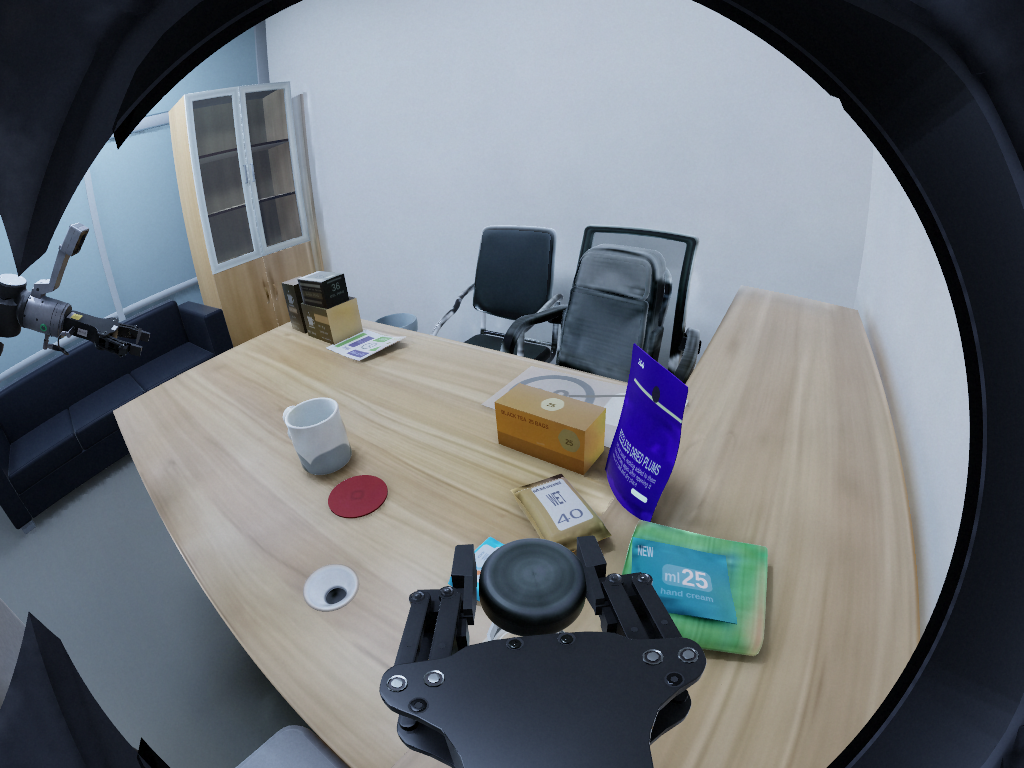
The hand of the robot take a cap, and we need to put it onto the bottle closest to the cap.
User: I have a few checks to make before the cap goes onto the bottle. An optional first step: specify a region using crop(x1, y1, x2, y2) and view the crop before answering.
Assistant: crop(430, 510, 660, 740)
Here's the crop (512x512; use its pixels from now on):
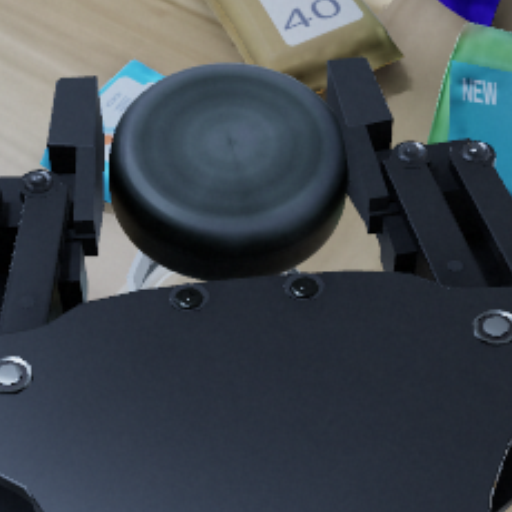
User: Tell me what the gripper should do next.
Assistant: Swing the cap's tail end 4° left, pivoting on its leading end. Shift the cap 0.58 cm left and 1.18 cm away from the camera. Then guide it straight on.
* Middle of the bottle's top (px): (206, 279)
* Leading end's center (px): (228, 185)
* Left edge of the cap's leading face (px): (109, 188)
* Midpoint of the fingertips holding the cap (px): (215, 110)
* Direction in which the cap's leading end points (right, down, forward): [-0.01, 0.88, 0.48]
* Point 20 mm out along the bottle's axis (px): (201, 234)
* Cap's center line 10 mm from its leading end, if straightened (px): (226, 152)
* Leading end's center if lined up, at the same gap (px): (191, 136)
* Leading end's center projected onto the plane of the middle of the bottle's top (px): (236, 322)
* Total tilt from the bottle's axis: 4°
